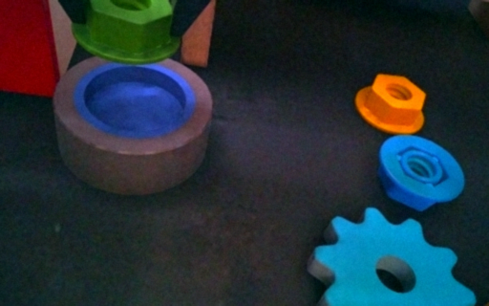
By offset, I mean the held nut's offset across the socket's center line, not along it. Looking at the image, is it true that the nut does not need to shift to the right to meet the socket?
No

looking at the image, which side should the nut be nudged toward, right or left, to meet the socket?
right

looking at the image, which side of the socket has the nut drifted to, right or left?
left

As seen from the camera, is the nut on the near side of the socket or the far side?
far

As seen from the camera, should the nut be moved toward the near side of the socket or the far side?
near

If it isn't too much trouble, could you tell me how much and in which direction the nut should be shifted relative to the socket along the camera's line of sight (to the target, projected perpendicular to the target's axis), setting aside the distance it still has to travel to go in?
3 mm toward the camera

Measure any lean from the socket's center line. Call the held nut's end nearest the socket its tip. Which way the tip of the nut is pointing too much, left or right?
It points too much to the left.

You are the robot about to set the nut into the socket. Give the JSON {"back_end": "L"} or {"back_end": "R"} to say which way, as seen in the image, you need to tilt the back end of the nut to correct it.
{"back_end": "L"}
